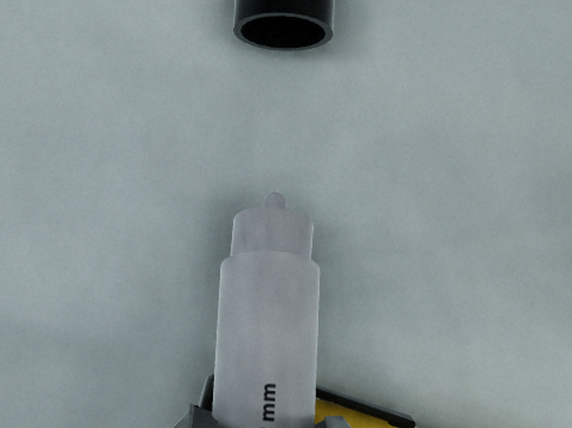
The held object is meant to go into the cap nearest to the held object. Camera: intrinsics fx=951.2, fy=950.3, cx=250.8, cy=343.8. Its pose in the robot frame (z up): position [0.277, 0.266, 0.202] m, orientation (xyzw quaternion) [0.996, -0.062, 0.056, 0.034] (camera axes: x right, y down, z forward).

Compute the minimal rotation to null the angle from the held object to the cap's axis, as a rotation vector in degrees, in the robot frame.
[12, -2, 1]

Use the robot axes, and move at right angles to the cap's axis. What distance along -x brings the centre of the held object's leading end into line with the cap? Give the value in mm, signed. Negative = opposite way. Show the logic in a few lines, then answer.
Move right ≈ -0.1 mm, along [0.98, -0.17, 0.14]
Move to the far side ≈ 3.1 mm, along [0.12, -0.13, -0.98]
x: -0.1 × 0.98 + 3.1 × 0.12 = 0.3 mm
So: -0.3

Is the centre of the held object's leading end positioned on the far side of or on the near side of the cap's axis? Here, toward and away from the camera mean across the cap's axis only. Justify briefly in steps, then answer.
Leading end at [275, 192], cap at [283, 32]
Gap along the axis ≈ 27.5 mm
Pushed straight in, it lands at [284, 25]
Its miss has a component of 7.3 px to the near side
Scale that way ≈ 2.34 px/mm
Offset = 7.3 / 2.34 = 3.1 mm
So: Near side

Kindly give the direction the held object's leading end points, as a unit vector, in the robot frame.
[0.20, 0.93, -0.31]

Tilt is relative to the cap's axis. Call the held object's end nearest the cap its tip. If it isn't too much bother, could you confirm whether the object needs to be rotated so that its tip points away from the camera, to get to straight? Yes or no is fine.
No

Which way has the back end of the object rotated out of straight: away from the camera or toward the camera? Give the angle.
Toward the camera, 12°

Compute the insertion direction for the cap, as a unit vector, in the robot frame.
[0.18, 0.98, -0.11]

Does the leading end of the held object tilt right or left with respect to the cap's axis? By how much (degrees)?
0 deg

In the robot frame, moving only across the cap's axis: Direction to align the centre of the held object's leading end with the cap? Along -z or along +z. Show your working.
Move right ≈ -0.1 mm, along [0.98, -0.17, 0.14]
Move to the far side ≈ 3.1 mm, along [0.12, -0.13, -0.98]
z: -0.1 × 0.14 + 3.1 × -0.98 = -3.1 mm
So: -z

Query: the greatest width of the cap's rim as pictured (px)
84 px

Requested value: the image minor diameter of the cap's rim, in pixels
32 px

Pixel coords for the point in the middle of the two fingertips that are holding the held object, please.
[263, 406]

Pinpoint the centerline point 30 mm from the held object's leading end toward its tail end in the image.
[267, 372]

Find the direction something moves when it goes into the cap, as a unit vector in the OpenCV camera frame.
[0.05, -1.00, 0.05]

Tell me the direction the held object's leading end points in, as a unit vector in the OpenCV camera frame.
[0.05, -0.96, 0.26]

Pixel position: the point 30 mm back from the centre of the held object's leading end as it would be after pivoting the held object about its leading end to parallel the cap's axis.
[266, 378]

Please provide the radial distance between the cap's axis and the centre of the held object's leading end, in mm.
3.1 mm
